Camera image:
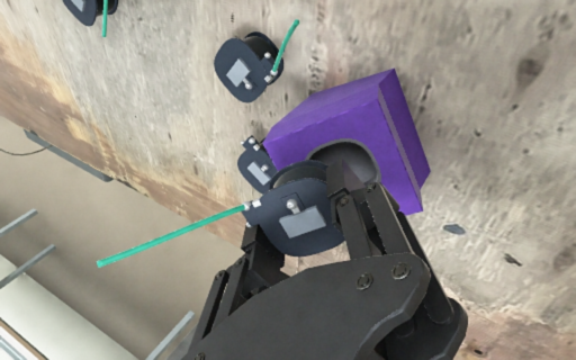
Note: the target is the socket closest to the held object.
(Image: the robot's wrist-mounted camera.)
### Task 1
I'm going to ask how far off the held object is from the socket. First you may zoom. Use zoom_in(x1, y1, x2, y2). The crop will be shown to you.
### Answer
zoom_in(210, 20, 450, 260)
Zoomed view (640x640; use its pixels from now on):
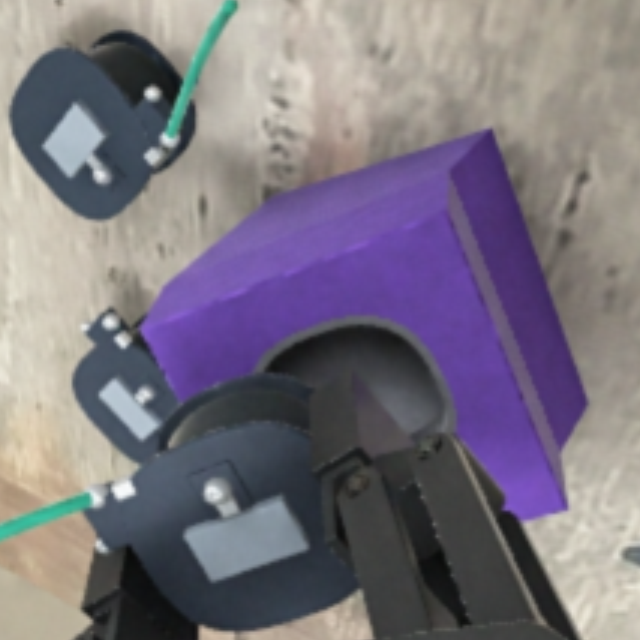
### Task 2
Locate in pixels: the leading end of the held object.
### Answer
[258, 460]
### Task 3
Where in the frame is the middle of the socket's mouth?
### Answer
[351, 409]
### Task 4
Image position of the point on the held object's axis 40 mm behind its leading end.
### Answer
[235, 614]
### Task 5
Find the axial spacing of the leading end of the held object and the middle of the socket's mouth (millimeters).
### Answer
22.1 mm
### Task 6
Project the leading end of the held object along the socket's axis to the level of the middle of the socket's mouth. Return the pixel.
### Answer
[276, 396]
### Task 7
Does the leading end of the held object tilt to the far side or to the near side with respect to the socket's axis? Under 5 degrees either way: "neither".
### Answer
neither
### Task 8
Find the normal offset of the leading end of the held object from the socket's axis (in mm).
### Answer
13.7 mm
